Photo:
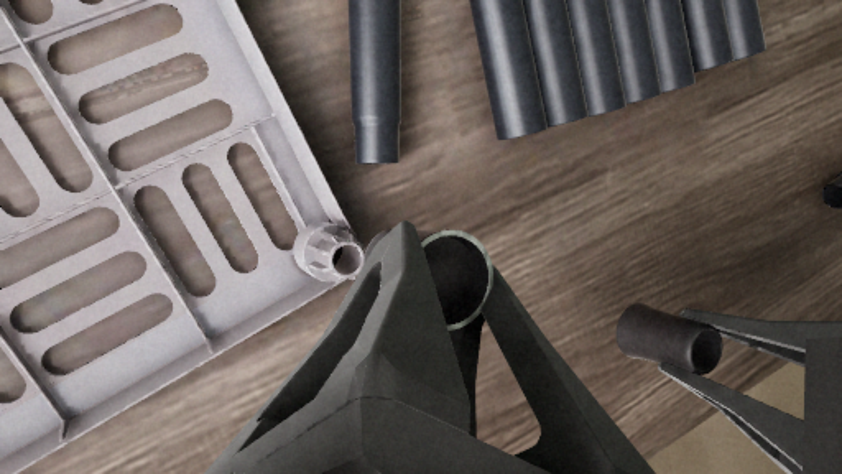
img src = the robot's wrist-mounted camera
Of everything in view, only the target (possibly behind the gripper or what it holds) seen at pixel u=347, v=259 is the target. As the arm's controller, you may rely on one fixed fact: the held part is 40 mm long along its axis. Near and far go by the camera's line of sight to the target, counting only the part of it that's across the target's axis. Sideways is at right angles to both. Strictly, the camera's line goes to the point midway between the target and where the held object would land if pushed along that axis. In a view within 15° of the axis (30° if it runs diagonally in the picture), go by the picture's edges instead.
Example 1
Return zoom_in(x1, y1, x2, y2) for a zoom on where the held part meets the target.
zoom_in(290, 150, 490, 350)
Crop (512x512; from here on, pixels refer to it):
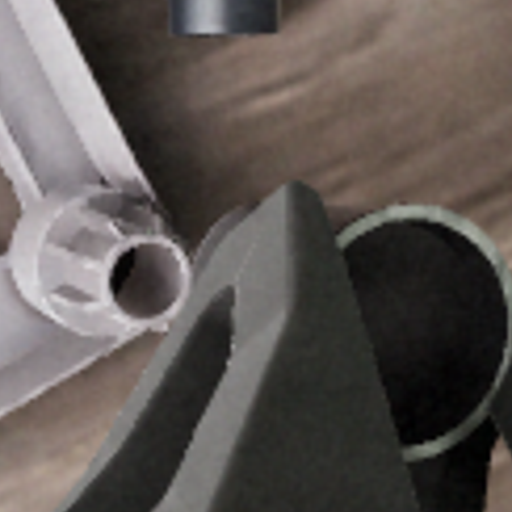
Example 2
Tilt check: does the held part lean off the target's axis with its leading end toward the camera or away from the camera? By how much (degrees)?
toward, 1°
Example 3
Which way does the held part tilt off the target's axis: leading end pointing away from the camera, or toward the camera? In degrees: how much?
toward, 1°
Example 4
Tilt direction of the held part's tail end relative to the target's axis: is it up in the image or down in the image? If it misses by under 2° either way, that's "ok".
ok
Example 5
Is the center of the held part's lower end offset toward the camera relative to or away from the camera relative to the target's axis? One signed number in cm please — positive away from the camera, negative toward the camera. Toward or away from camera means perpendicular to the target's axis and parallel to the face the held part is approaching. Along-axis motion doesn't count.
+0.54
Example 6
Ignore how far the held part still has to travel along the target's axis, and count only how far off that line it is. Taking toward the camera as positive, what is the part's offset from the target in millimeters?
-5.4 mm
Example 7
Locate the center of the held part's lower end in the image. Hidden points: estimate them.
x=267, y=283
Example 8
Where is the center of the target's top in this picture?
x=147, y=280
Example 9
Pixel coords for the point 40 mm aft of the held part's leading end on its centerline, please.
x=410, y=334
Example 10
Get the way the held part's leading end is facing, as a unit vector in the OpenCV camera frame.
[-0.42, -0.10, 0.90]
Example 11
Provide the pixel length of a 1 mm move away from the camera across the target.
6.5
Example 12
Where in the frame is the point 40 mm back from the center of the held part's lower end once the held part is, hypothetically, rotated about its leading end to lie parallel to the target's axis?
x=403, y=335
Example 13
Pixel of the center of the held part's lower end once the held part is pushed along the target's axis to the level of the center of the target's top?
x=195, y=256
